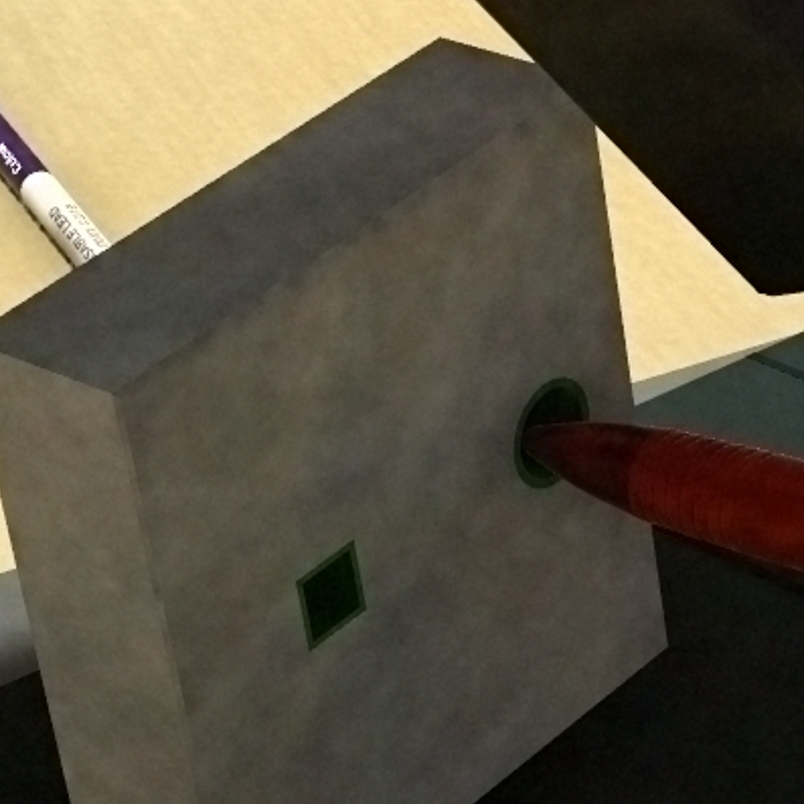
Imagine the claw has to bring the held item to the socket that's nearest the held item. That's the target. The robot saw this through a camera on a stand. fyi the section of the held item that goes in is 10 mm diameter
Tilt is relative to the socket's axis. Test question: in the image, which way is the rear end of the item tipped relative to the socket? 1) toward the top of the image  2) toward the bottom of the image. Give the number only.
1

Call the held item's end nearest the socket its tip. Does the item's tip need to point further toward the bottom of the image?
No

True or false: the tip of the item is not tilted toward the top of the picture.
True

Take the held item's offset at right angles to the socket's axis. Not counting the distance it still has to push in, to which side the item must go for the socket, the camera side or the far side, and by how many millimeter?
To the far side, 7.5 mm.

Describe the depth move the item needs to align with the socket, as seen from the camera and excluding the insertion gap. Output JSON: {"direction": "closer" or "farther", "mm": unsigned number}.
{"direction": "farther", "mm": 7.5}

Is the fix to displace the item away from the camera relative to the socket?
Yes

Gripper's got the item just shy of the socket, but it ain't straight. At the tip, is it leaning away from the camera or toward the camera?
Toward
